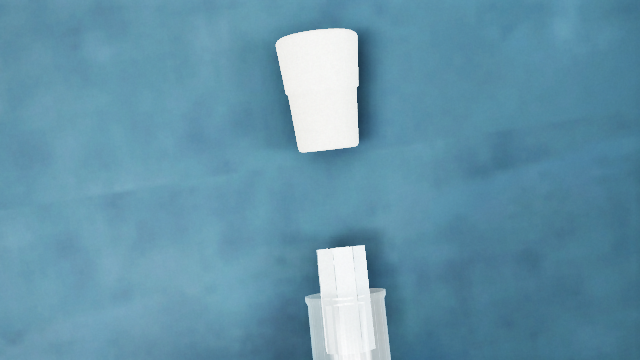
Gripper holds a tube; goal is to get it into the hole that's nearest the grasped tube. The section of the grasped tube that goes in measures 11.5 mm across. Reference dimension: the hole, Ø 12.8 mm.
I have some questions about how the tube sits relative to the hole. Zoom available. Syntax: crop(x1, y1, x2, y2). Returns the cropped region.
crop(200, 40, 520, 360)
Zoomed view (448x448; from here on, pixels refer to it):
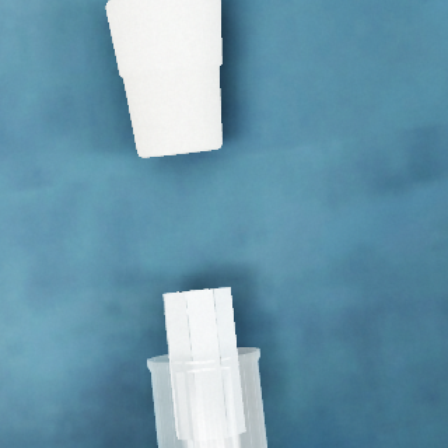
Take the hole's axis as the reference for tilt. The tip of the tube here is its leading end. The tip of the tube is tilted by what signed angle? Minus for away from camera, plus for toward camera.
-10°
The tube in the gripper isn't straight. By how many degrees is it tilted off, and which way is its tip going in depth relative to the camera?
10°, tip away from the camera
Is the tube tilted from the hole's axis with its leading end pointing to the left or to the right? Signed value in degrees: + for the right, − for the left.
+1
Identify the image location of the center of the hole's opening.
(180, 152)
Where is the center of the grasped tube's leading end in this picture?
(196, 290)
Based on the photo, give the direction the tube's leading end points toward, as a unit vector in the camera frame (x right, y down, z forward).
[-0.10, -0.99, 0.11]
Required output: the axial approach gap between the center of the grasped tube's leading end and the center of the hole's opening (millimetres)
24 mm
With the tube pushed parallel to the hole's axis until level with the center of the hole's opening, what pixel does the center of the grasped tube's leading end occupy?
(180, 152)
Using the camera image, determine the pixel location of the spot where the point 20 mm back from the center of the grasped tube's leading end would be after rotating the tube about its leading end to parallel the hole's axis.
(208, 402)
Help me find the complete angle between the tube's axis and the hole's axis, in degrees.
10°
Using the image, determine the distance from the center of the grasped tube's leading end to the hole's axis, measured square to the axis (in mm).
0 mm
